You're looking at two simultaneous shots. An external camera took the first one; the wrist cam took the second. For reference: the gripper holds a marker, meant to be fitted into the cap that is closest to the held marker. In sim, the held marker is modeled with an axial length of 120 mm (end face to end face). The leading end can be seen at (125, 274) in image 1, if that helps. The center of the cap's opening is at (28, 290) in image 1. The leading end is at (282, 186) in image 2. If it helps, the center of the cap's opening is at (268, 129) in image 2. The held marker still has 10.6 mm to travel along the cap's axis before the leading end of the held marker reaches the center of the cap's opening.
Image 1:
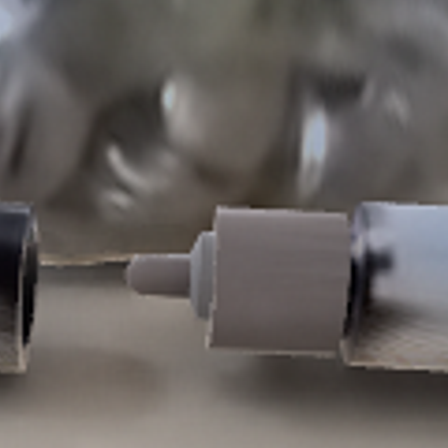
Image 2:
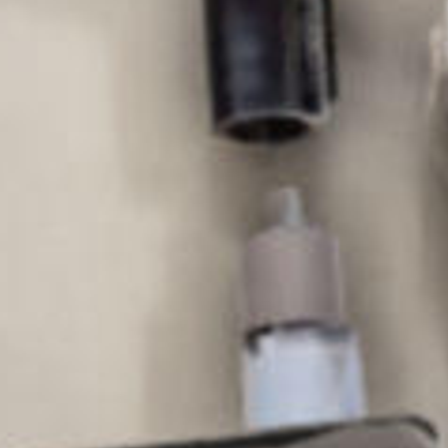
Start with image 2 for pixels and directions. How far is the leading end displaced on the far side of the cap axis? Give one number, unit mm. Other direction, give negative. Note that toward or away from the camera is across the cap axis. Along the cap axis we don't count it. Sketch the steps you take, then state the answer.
Image 2: leading end at (282, 186), cap at (268, 129)
Image 1: leading end at (125, 274), cap at (28, 290)
Let g be the gap along the axis, d the offset away from image 2's camera, and s the offset to the right in image 2
s ≈ 1.7 mm
In image 2 it looks 9.3 mm out along the axis: 0.94 g + 0.33 d = 9.3
In image 1 it looks -2.5 mm across the axis (down is positive): 0.91 d - 0.42 s = -2.5
Solving: g = 10.6 mm, d = -2.0 mm
Answer: -2.0
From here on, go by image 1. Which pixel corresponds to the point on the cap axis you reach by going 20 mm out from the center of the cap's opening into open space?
(208, 303)
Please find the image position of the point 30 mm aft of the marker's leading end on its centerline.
(397, 289)
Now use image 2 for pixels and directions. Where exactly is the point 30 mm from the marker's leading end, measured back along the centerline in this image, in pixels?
(298, 371)
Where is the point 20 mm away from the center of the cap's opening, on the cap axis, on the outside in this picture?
(275, 247)
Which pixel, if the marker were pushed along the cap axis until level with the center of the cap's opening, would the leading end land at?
(279, 124)
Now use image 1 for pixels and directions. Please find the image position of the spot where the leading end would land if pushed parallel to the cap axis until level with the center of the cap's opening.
(30, 267)
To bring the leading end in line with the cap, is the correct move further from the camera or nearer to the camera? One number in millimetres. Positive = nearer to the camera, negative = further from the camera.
0.7
